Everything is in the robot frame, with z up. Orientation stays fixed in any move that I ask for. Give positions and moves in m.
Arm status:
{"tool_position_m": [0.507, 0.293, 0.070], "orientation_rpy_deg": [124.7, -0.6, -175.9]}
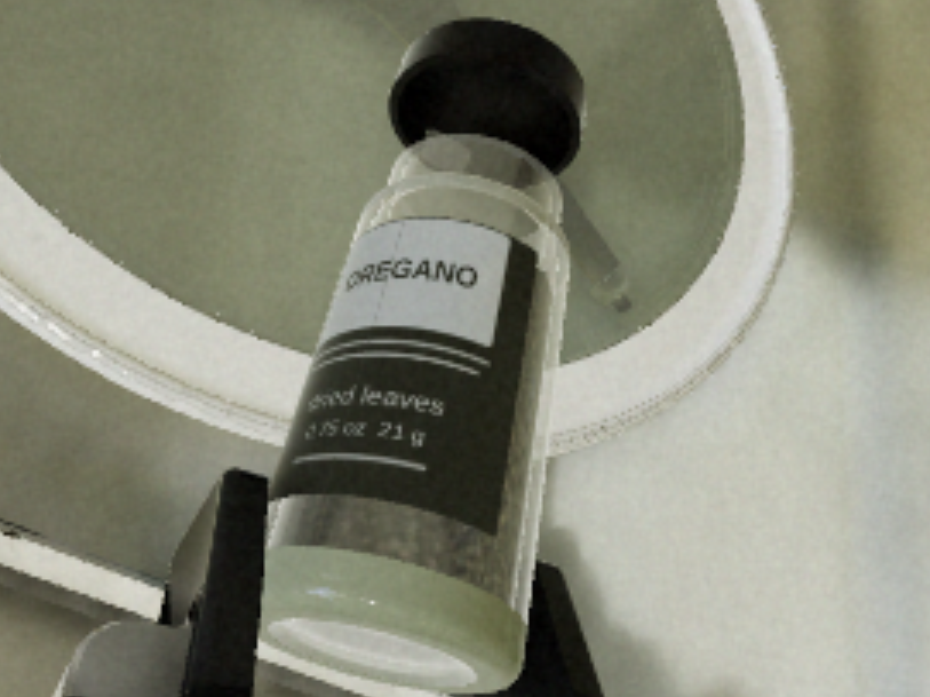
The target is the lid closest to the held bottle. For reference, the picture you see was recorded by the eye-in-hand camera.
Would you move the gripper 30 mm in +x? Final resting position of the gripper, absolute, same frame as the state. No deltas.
[0.537, 0.293, 0.070]

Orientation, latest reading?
[124.7, -0.6, -175.9]
